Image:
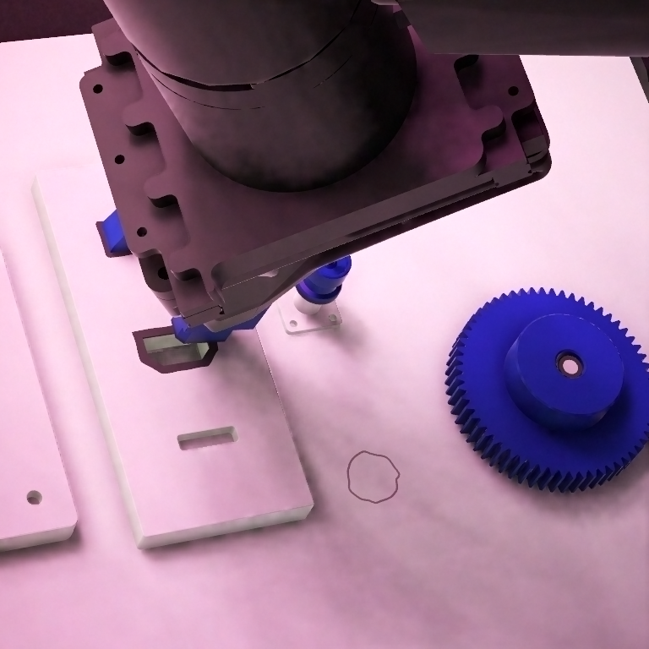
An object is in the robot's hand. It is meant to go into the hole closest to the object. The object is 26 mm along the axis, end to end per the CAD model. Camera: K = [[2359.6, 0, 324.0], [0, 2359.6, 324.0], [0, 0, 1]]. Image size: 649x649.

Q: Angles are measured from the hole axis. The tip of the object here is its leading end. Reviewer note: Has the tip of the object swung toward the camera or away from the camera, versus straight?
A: The tip has swung 3° toward the camera.
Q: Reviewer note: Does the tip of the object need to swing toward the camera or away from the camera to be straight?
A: The tip needs to swing 3° away from the camera.
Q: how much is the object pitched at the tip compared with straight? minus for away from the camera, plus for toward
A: +3°
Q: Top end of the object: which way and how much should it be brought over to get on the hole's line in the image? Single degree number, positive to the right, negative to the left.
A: -6°
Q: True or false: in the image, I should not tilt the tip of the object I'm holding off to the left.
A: True
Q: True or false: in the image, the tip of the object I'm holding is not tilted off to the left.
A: False
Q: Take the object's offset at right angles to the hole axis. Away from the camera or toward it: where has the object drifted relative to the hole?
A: Away from it
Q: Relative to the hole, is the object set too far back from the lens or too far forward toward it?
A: Too far back from the lens, 7.0 mm.
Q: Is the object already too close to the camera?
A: No
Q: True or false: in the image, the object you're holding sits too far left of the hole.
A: False
